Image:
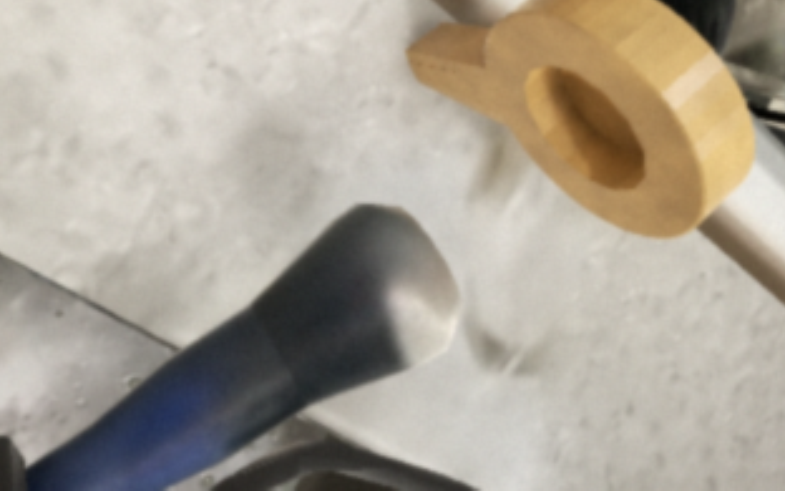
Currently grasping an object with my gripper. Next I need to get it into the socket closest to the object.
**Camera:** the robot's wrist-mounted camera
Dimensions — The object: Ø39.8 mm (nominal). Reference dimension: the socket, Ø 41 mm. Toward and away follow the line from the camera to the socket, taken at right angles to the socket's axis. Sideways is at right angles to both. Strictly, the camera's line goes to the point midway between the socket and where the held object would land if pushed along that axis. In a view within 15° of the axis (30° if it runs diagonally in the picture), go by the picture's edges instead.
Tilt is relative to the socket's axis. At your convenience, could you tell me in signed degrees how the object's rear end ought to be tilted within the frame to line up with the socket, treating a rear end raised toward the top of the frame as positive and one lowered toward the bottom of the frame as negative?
-7°
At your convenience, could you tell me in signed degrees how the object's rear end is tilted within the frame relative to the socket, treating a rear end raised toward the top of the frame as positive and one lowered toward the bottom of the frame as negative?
+7°
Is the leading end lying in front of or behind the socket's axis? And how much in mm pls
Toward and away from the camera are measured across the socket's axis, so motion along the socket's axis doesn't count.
6 mm in front
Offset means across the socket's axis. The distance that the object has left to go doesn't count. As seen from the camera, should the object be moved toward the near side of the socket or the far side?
far
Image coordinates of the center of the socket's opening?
[581, 129]
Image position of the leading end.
[425, 258]
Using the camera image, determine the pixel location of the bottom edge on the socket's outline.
[636, 188]
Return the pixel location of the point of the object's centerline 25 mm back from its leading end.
[337, 315]
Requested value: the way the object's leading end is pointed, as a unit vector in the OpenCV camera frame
[0.85, -0.47, 0.25]
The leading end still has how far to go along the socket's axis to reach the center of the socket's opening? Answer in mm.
58 mm
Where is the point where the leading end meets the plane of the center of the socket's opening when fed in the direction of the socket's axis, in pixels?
[589, 121]
